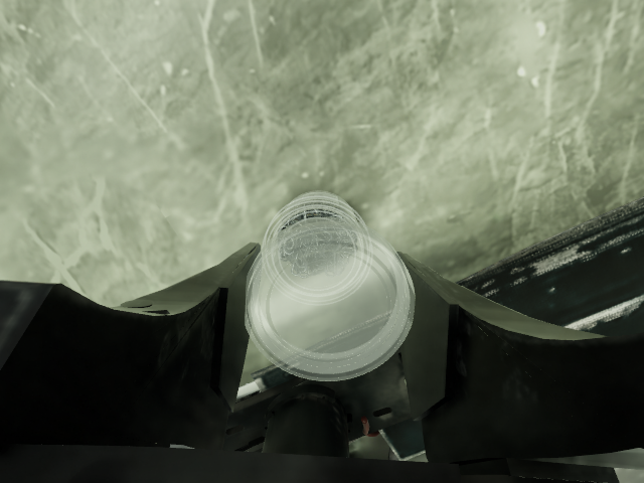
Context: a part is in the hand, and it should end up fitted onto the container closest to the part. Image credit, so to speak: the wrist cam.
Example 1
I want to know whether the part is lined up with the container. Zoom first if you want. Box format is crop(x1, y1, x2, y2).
crop(230, 170, 540, 480)
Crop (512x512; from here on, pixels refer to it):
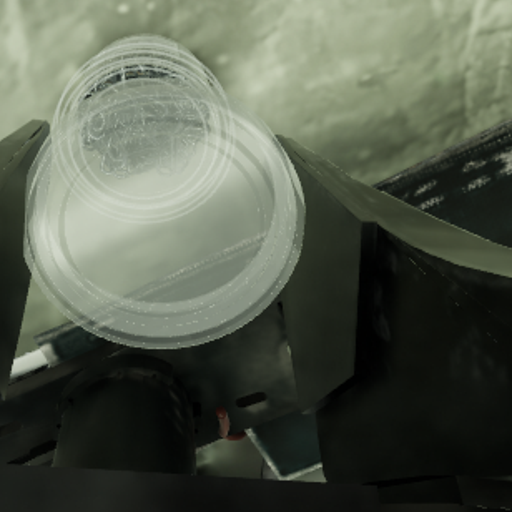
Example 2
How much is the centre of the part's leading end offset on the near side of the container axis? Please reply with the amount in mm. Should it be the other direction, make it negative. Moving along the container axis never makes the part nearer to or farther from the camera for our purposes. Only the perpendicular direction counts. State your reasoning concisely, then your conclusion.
Leading end at (160, 204), container at (143, 141)
Gap along the axis ≈ 55.9 mm
Pushed straight on, it lands at (158, 125)
Its miss has a component of 15.7 px to the near side
Scale that way ≈ 2.96 px/mm
Offset = 15.7 / 2.96 = 5.3 mm
Answer: 5.3
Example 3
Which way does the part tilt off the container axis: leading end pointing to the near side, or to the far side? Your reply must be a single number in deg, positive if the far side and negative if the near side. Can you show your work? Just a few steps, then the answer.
If it were straight, the part would be seen about 26° from end-on
It's seen about 26° from end-on
Its rear end leans 26 - 26 = 0°
Answer: 0
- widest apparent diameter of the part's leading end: 263 px
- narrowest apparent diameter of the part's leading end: 238 px
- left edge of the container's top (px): (67, 141)
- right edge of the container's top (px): (219, 141)
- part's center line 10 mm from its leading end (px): (161, 226)
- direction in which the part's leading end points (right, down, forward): [0.00, -0.30, 0.95]
